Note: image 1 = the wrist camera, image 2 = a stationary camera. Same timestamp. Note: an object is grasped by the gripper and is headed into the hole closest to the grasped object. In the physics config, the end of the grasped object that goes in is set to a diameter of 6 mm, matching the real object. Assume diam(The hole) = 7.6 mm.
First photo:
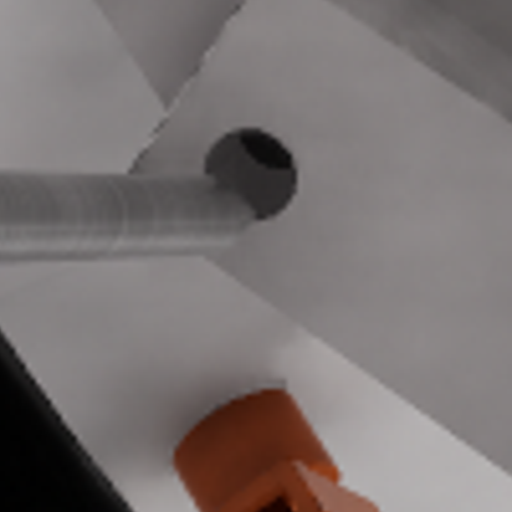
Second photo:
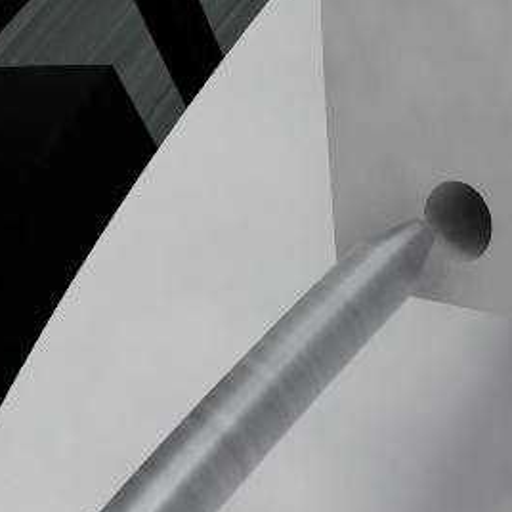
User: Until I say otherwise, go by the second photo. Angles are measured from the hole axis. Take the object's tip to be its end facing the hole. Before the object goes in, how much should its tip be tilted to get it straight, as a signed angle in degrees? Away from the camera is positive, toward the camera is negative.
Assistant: +7.0°
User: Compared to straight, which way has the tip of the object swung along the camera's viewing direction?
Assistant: Toward the camera
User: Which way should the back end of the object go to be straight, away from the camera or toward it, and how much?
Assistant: Toward the camera, 7.0 degrees.
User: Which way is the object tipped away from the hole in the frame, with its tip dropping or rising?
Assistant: rising
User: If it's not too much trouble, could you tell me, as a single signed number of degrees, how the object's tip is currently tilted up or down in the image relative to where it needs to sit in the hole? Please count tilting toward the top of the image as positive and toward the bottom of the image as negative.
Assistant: +19.6°
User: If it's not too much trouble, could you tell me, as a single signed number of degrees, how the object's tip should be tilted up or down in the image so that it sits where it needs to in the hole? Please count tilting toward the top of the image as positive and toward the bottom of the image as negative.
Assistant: -19.6°
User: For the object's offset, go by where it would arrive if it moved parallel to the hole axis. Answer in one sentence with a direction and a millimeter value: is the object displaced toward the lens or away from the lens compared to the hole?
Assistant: It is displaced 2 mm toward the lens.
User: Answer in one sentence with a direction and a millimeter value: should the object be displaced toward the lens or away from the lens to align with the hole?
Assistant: It should be displaced 2 mm away from the lens.
